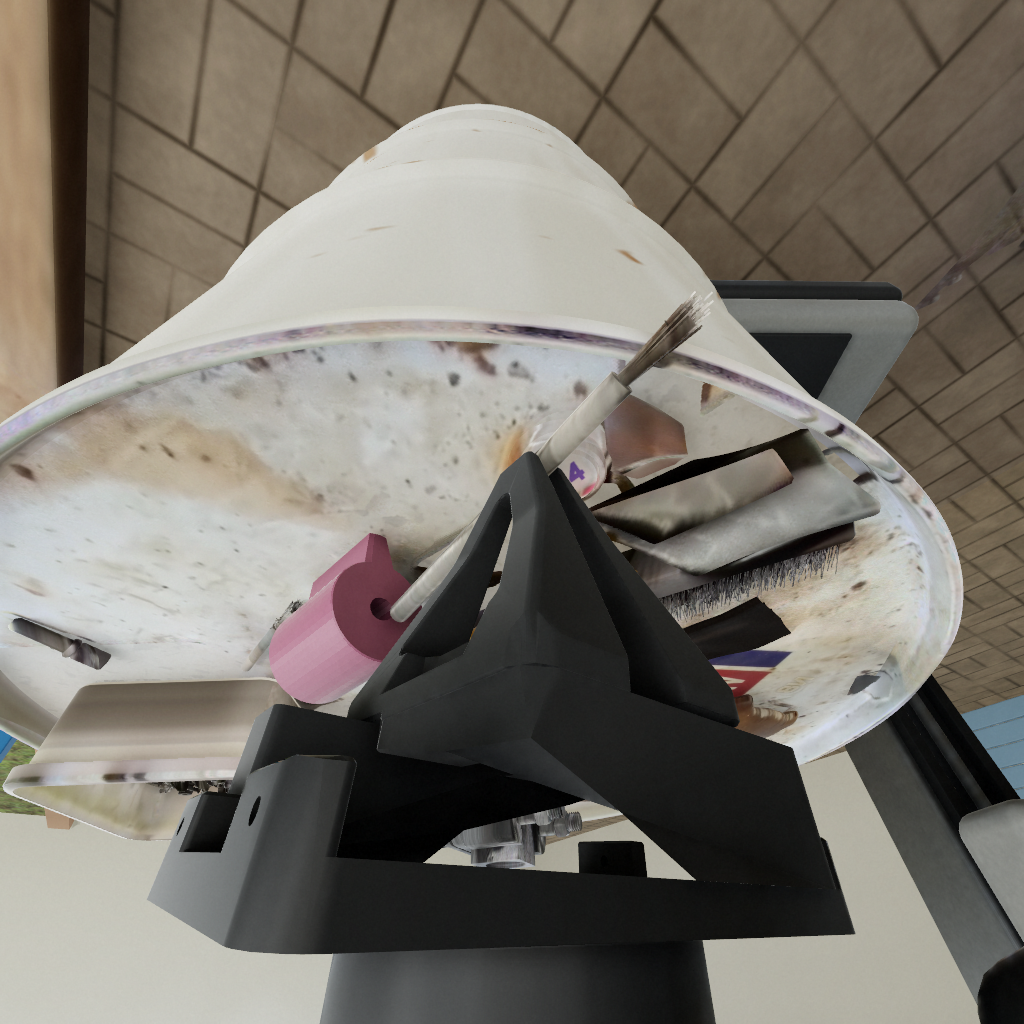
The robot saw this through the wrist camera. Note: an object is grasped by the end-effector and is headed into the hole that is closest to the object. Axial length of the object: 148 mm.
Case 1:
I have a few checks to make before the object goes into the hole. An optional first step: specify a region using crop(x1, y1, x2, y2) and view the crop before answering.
crop(350, 540, 460, 650)
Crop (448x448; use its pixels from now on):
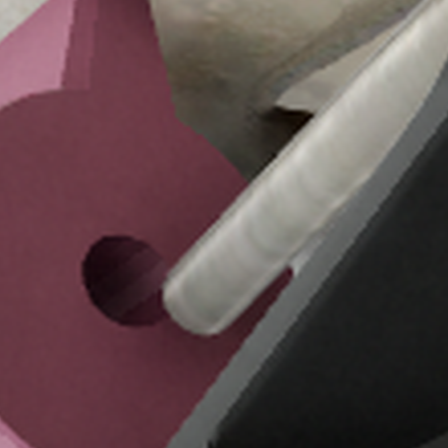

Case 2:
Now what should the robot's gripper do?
Swing the object's back end 7 deg toward the bottom of the picture, pivoting on its leading end. Move the object 5.4 mm toward the top of the picture and 3.9 mm nearer to the camera. Then push it straight in.
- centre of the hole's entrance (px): (129, 280)
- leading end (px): (191, 306)
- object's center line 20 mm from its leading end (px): (304, 195)
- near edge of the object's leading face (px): (165, 325)
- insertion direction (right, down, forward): [-0.71, 0.51, 0.48]
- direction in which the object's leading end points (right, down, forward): [-0.63, 0.61, 0.48]
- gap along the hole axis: 0.6 mm
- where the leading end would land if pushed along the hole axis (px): (187, 309)
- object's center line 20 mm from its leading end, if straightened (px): (322, 216)
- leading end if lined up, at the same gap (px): (133, 278)
